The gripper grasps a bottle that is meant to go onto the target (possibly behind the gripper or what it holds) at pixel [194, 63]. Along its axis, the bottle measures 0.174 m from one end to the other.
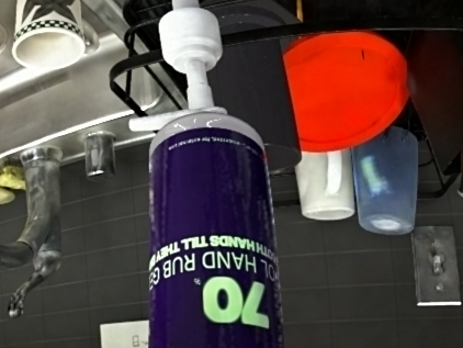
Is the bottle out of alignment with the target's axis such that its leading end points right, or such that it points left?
Right
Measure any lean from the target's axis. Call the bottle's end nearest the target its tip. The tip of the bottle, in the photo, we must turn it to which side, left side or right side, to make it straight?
left
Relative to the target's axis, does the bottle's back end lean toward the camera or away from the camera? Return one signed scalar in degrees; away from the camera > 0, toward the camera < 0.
-17.0
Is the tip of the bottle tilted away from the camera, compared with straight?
Yes
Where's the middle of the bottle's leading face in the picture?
[206, 145]
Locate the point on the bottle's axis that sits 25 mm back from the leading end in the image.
[209, 192]
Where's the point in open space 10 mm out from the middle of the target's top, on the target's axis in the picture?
[197, 81]
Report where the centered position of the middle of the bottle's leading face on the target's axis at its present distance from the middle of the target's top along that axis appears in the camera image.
[205, 145]
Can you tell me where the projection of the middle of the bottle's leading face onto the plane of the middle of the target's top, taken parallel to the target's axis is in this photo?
[195, 64]
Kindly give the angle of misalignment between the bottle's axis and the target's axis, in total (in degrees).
17.1
